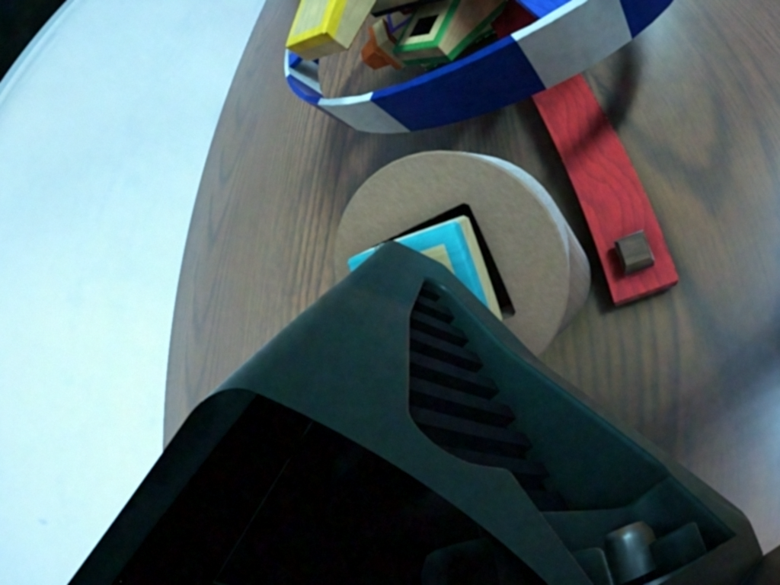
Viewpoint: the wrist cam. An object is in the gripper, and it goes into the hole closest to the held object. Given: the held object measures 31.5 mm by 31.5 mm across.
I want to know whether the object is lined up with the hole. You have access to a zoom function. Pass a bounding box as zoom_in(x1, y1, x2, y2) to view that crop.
zoom_in(320, 100, 600, 380)
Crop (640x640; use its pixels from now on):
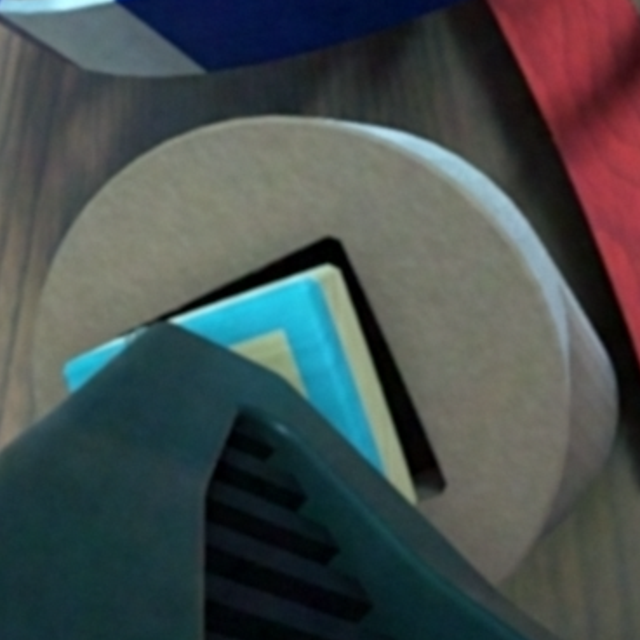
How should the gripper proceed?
Roll the object 5 degrees counterclockwise, as seen from its rear end. Then guide it straight in.
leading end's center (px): (264, 418)
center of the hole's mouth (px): (274, 411)
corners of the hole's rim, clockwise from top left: (110, 339), (336, 231), (450, 492), (218, 565)
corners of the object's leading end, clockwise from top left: (115, 338), (338, 260), (420, 504), (200, 553)
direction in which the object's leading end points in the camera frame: [0.40, -0.31, 0.86]
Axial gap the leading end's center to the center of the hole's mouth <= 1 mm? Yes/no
no
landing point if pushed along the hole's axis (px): (273, 411)
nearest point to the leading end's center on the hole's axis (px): (265, 419)
